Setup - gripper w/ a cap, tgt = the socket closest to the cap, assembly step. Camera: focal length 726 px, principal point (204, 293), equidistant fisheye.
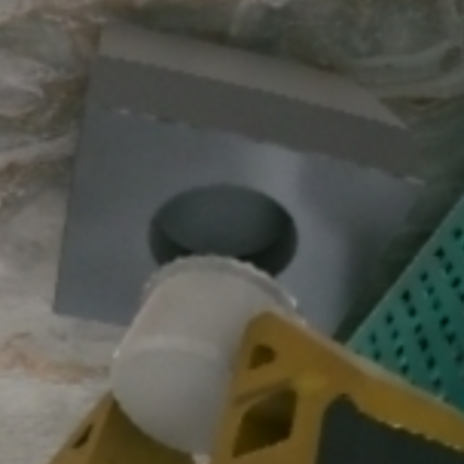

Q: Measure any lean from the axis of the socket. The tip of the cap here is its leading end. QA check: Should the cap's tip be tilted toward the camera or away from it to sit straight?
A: The tip should be tilted 9° toward the camera.
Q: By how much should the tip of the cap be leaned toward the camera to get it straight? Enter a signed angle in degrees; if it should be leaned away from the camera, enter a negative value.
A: 9°
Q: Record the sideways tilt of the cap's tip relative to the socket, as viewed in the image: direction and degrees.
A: Right, 16°
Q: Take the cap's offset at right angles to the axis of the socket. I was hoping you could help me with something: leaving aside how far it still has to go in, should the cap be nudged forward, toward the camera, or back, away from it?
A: back
